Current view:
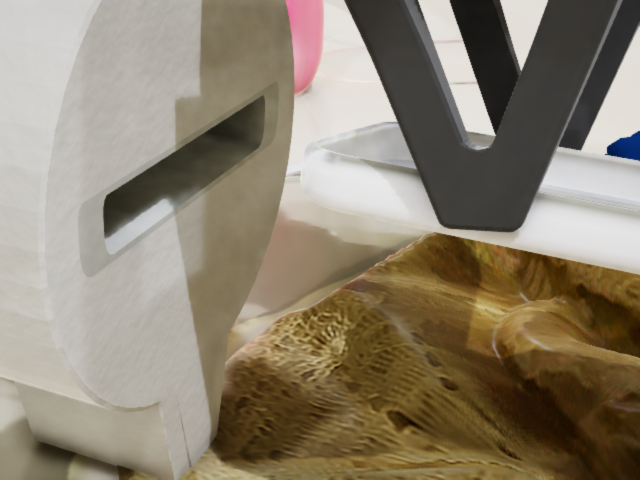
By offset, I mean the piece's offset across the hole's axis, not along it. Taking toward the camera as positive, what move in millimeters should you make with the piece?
5 mm

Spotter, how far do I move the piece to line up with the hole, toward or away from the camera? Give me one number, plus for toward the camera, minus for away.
+5 mm

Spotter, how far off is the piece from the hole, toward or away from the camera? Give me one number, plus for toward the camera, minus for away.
-5 mm

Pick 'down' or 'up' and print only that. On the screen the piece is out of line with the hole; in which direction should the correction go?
down

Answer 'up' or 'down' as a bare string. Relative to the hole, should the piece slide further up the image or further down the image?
down

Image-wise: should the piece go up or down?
Down
